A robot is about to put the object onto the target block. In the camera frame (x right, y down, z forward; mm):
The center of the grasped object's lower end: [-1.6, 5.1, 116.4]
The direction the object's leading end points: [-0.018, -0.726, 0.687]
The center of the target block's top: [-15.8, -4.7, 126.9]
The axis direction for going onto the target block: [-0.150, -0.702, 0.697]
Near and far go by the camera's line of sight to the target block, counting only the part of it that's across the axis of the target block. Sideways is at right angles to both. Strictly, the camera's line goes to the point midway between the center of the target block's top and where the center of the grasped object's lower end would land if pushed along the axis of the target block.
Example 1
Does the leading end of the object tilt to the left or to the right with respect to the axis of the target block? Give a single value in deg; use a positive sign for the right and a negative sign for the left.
7.6

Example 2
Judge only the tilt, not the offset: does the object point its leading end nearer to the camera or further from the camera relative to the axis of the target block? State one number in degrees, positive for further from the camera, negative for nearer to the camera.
-1.0

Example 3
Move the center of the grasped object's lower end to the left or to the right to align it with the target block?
Left
